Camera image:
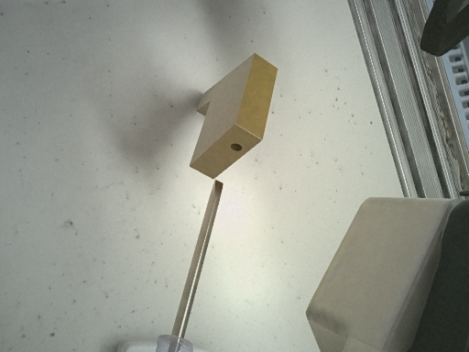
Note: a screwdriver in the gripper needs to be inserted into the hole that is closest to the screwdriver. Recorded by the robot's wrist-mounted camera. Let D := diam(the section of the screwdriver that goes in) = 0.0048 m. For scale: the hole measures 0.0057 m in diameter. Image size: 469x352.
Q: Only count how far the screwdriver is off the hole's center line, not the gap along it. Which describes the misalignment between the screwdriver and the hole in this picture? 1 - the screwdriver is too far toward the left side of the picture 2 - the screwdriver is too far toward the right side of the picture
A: 1

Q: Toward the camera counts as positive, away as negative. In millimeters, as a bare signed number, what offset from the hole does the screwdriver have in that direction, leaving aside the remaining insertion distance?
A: -2.1

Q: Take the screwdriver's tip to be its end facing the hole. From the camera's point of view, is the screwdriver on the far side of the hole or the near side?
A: The far side
